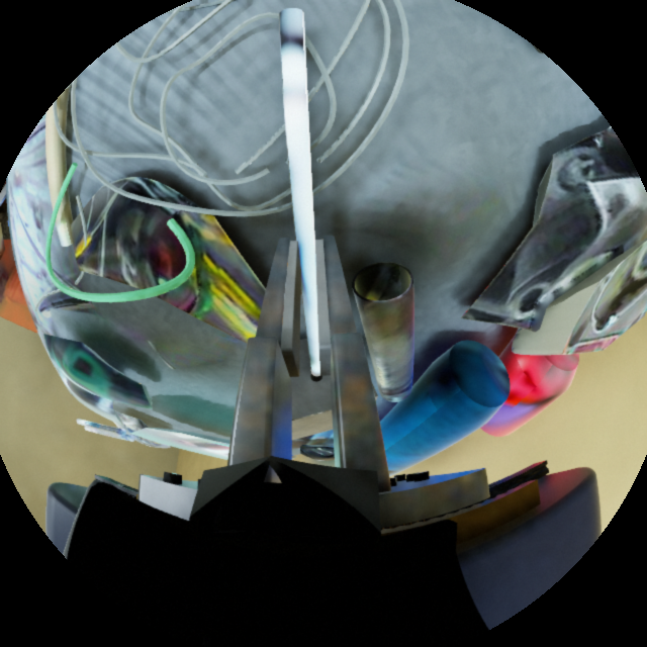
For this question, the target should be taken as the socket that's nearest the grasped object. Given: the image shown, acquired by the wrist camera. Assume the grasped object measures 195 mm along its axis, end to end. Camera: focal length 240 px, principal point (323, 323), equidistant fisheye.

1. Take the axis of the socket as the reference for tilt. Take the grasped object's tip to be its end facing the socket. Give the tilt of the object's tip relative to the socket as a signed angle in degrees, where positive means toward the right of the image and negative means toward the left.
+2°
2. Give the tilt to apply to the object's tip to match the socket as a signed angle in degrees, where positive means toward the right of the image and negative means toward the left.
-2°
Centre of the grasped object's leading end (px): (317, 372)
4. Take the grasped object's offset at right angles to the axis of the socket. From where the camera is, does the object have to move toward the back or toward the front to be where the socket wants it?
front
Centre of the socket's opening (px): (316, 376)
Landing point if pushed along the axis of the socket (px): (317, 372)
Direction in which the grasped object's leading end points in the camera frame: [0.03, 0.68, 0.73]
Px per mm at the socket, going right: 1.4
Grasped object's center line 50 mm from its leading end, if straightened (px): (315, 325)
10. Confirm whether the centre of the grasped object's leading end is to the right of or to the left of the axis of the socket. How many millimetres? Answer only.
Right, 1 mm
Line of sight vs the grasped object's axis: 31 deg
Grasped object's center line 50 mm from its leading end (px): (312, 324)
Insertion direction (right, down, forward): [0.00, 0.68, 0.74]
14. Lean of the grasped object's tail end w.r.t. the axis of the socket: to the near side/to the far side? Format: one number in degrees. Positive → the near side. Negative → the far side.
0
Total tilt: 2 deg
